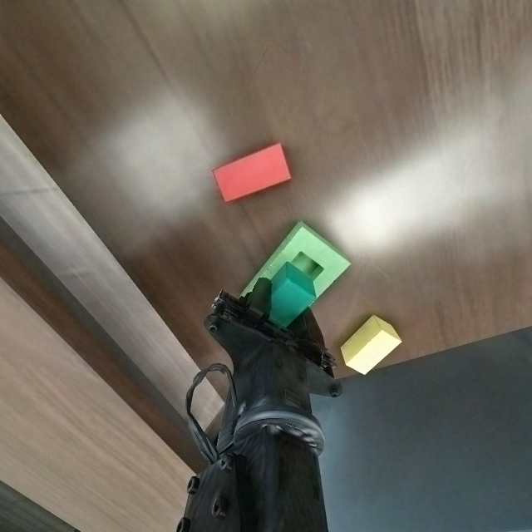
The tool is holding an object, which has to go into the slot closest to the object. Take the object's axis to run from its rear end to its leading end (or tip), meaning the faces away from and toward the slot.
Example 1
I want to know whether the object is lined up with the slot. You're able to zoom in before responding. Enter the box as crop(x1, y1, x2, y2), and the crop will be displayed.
crop(200, 210, 340, 350)
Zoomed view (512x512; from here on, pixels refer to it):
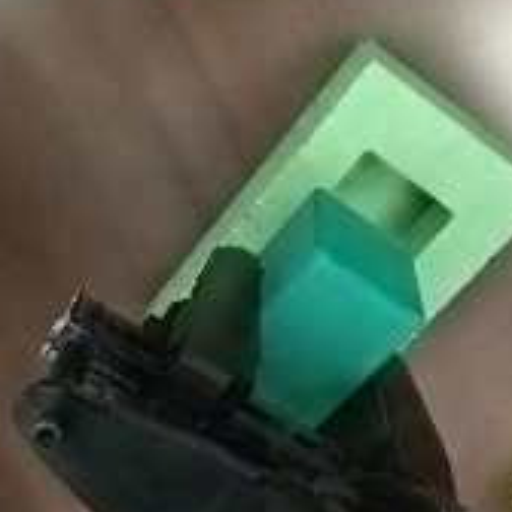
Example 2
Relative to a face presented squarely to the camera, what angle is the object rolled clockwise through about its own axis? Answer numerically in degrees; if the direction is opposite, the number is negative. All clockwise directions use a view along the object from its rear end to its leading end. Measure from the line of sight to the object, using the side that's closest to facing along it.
+35
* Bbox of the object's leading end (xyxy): [172, 182, 414, 404]
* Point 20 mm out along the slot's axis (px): x=341, y=301
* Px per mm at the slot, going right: 3.7
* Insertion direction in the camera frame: [0.07, -0.39, 0.92]
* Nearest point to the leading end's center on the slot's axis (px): x=341, y=307
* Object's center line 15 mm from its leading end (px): x=286, y=338
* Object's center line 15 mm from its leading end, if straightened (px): x=287, y=334
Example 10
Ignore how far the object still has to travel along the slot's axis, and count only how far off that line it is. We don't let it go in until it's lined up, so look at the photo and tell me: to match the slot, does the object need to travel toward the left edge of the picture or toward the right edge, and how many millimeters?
Toward the right edge, 13.1 mm
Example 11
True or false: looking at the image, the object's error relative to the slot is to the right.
False
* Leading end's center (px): x=288, y=302
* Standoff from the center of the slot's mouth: 22.7 mm
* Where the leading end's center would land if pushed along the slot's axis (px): x=289, y=260
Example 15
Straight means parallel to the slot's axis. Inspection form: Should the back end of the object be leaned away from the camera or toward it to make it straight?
The back end should be leaned 4° toward the camera.
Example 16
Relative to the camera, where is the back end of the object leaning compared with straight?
Away from the camera
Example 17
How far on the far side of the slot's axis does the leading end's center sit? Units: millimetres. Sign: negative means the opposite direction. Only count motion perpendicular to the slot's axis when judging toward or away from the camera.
-1.7
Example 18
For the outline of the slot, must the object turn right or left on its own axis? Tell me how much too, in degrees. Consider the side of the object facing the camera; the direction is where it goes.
0°
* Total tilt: 4°
